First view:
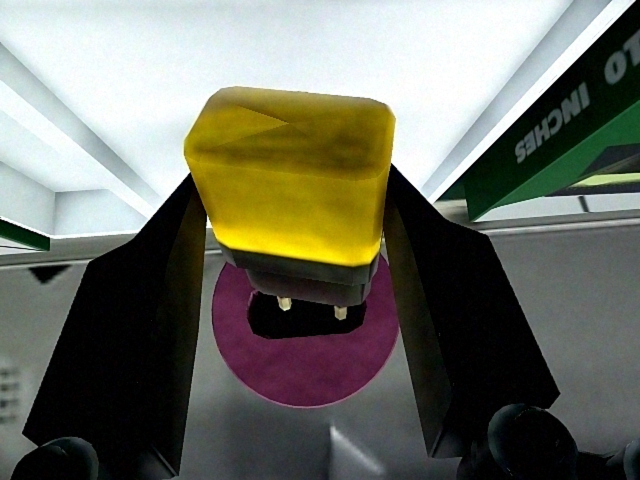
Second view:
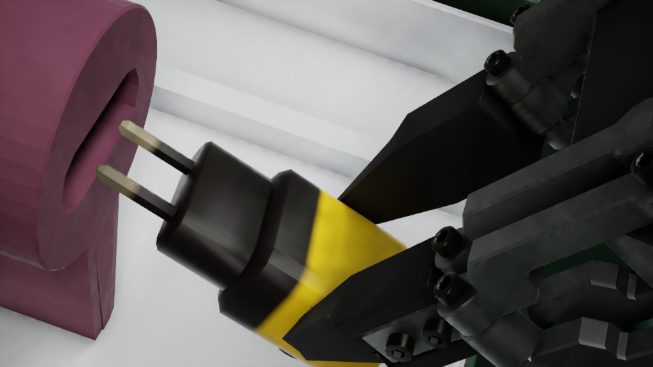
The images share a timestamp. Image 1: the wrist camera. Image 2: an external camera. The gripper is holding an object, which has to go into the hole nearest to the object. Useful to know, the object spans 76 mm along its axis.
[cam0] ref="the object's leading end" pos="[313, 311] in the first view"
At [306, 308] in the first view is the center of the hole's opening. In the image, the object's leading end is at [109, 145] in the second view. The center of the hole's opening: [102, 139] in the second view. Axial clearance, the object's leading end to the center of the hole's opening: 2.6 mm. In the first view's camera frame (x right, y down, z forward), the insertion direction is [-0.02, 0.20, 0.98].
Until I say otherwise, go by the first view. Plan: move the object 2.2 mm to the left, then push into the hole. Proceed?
Not yet. Tilt the object's tail end 3.6° to the right and 24.4° toward the bottom of the picture, pivoting on its leading end. Then make that move, and push it straight in.

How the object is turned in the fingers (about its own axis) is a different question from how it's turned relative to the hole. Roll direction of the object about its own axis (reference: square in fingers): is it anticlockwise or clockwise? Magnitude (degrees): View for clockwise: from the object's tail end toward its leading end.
clockwise, 15.8°
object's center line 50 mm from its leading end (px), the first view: [300, 212]
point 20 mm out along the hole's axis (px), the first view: [305, 304]
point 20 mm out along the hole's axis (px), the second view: [186, 168]
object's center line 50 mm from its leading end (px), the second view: [294, 261]
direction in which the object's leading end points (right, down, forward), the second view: [-0.81, -0.53, -0.26]
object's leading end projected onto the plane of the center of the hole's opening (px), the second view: [98, 141]
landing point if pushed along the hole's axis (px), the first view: [313, 312]

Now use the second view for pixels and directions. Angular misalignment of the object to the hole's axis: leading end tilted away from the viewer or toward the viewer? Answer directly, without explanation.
toward
